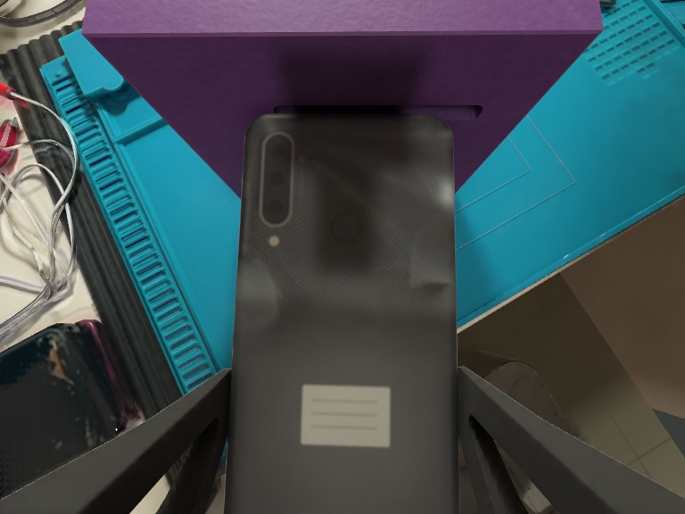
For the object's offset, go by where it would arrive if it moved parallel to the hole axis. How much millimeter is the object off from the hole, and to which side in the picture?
10.4 mm to the left
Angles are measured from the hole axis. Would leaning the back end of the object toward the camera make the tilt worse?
No
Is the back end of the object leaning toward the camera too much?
No
